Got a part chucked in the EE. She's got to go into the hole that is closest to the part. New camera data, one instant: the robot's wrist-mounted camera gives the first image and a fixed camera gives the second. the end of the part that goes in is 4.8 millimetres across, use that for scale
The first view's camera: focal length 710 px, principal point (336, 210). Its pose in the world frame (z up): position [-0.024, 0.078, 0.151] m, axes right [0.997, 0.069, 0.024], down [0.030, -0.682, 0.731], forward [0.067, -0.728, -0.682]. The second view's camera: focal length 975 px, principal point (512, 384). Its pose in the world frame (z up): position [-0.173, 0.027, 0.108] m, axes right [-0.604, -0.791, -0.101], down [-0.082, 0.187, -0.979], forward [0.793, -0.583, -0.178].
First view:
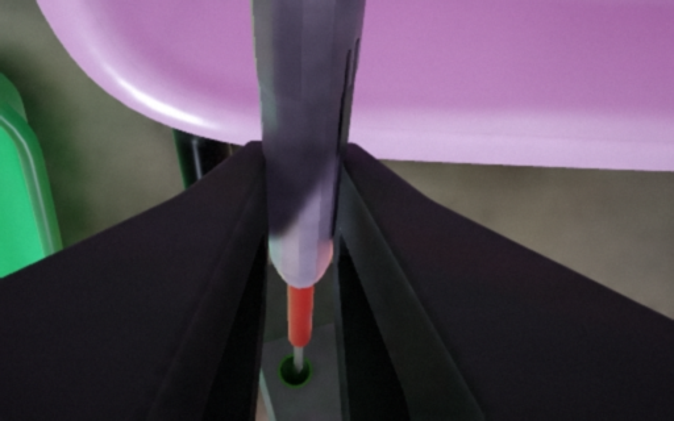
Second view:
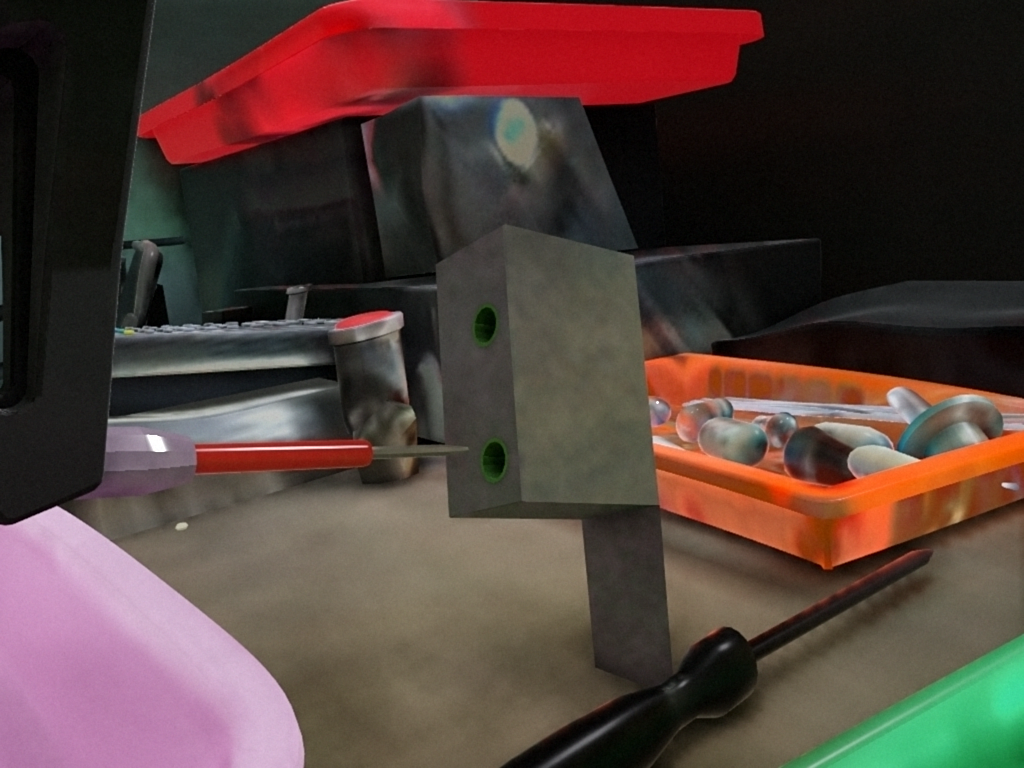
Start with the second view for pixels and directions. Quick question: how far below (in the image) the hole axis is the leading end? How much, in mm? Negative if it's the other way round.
-1.7

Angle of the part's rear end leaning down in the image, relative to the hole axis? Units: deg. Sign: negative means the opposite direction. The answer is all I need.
+4.7

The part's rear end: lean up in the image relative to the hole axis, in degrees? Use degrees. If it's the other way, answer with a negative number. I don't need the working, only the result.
-4.7
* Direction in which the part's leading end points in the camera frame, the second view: [0.78, 0.01, 0.62]
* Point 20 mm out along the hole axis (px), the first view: (297, 348)
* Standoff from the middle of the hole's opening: 6.1 mm
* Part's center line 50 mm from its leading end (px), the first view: (300, 279)

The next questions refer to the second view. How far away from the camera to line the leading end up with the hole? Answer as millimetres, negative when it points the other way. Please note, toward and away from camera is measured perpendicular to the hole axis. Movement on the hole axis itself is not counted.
-0.6
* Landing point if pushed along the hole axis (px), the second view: (492, 451)
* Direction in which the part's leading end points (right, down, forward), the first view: [-0.05, 0.52, 0.85]
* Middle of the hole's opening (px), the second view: (493, 460)
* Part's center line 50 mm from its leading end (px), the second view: (213, 458)
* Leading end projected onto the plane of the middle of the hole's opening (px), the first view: (298, 377)
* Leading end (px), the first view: (298, 371)
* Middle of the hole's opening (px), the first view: (295, 370)
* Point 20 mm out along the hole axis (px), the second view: (406, 455)
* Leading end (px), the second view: (467, 449)

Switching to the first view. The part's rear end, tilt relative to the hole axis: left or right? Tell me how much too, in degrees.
Left, 1.1 degrees
